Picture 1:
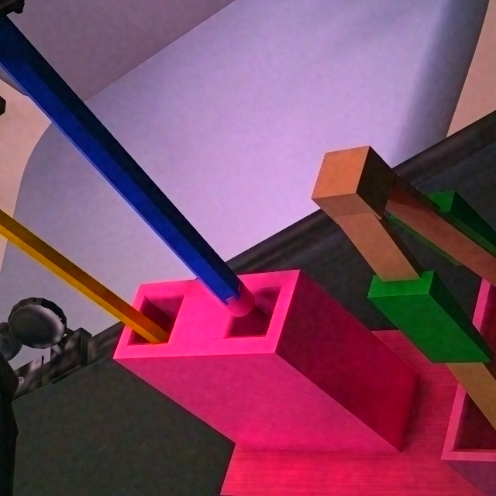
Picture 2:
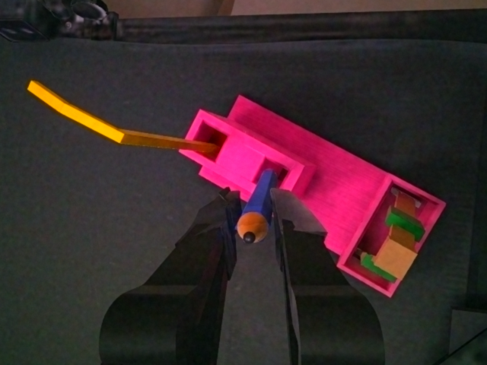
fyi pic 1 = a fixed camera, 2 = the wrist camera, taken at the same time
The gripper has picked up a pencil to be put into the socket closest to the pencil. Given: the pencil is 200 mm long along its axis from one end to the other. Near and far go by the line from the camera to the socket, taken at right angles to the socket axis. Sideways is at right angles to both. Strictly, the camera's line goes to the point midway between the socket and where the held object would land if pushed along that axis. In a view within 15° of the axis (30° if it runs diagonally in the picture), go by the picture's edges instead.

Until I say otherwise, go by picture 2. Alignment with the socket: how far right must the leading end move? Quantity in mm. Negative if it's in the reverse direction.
0.0
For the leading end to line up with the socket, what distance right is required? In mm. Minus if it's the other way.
0.0
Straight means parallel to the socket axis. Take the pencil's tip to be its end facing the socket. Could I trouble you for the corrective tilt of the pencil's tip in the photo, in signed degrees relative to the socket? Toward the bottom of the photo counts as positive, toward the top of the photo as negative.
+4.4°
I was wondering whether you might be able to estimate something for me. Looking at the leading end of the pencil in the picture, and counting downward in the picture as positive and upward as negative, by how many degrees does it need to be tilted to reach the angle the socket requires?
+4.4°
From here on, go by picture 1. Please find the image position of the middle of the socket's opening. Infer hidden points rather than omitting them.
(251, 312)
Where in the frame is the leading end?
(243, 305)
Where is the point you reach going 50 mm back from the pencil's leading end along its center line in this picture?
(175, 231)
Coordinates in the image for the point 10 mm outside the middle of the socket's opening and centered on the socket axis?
(235, 299)
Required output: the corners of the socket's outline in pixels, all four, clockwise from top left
(239, 290), (280, 287), (265, 335), (223, 337)
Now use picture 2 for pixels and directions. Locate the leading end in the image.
(269, 176)
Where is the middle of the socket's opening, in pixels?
(271, 175)
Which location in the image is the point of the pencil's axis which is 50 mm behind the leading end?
(267, 183)
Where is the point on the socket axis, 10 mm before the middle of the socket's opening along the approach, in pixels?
(268, 176)
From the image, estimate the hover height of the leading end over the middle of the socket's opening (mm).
5.1 mm
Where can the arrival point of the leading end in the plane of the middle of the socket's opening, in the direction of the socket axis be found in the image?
(271, 175)
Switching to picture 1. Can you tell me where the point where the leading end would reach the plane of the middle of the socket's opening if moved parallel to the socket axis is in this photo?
(251, 312)
